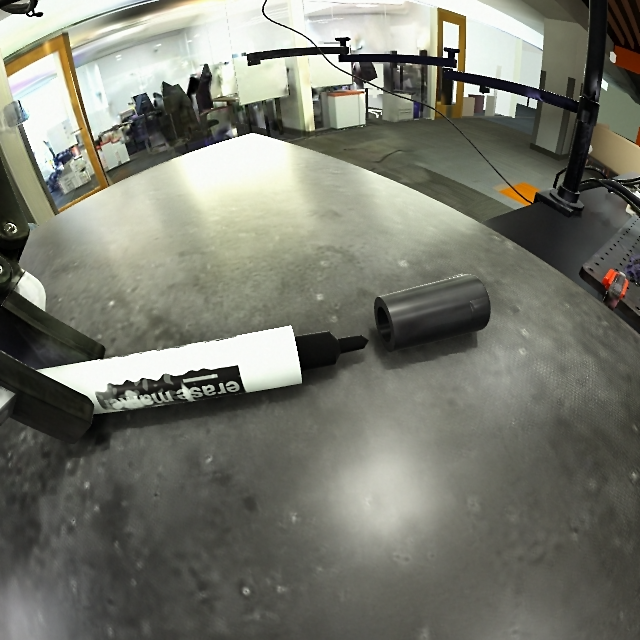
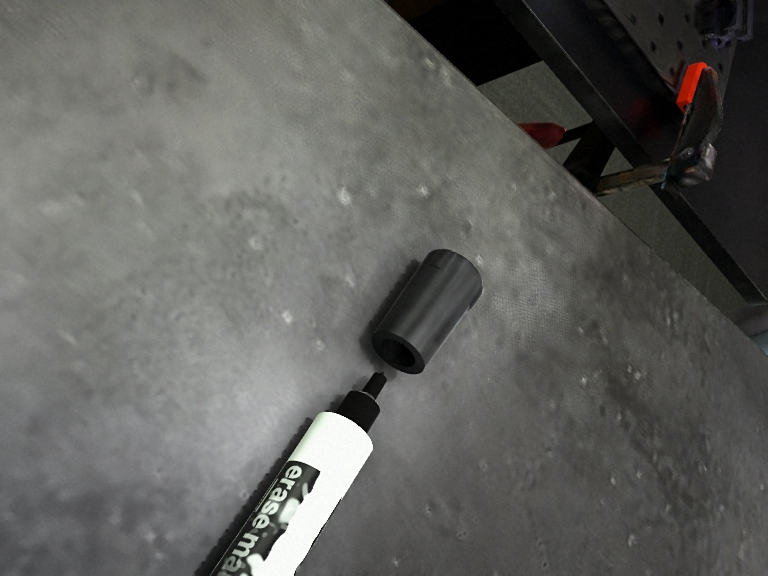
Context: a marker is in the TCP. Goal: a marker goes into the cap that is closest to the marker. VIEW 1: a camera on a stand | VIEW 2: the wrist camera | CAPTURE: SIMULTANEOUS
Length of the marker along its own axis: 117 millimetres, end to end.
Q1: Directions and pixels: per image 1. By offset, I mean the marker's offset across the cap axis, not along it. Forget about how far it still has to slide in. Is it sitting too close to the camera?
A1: No
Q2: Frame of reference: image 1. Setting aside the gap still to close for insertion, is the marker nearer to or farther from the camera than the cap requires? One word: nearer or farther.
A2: farther
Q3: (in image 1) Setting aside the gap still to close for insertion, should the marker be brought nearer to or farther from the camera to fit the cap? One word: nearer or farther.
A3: nearer
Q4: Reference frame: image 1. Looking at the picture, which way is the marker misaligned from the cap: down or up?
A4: Down
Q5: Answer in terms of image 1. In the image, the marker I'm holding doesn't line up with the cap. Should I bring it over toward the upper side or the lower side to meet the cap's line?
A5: upper
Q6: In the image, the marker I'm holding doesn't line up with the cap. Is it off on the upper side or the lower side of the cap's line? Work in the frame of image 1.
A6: lower
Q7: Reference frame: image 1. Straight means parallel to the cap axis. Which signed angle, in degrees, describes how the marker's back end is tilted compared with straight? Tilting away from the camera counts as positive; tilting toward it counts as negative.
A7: -3.2°
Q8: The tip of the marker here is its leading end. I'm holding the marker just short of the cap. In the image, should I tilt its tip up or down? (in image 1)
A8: Up
